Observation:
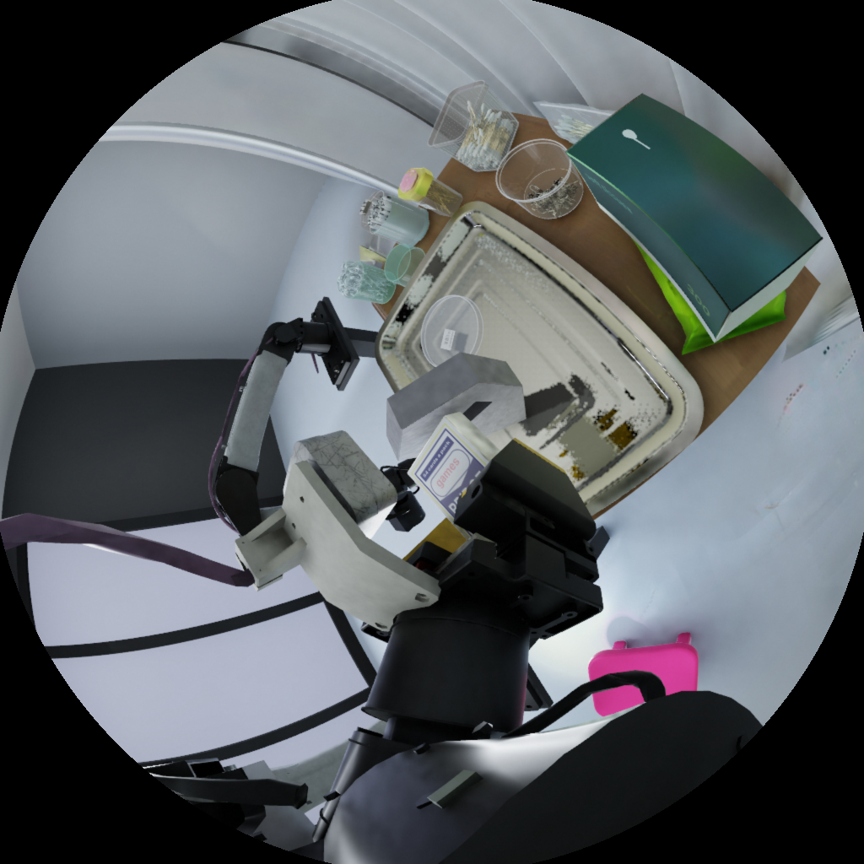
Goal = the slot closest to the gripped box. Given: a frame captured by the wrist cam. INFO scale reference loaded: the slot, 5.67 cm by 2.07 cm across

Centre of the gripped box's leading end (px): (432, 443)
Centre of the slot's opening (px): (459, 424)
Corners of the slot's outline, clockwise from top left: (427, 446), (475, 401), (492, 401), (445, 443)
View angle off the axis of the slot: 71°
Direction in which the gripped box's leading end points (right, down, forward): [-0.65, -0.68, 0.34]
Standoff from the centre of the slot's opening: 8.3 mm
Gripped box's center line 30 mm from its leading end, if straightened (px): (452, 482)
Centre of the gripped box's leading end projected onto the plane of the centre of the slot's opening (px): (426, 432)

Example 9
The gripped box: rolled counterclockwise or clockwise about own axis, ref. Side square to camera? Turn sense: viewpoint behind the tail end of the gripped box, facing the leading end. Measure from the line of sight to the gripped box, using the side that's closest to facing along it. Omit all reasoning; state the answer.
Counterclockwise

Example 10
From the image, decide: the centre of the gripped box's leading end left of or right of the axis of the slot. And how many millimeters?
Left, 23.0 mm

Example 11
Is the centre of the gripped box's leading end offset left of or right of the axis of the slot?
Left

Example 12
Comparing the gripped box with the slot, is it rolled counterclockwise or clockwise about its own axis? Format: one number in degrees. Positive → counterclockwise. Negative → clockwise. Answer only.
-1

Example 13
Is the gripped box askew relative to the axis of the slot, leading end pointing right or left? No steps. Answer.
Left

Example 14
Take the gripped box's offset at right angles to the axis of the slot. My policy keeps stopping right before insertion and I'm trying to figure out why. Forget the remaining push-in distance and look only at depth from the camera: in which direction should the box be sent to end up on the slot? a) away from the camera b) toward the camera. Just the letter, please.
a

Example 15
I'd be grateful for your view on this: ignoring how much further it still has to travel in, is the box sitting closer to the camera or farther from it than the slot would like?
closer
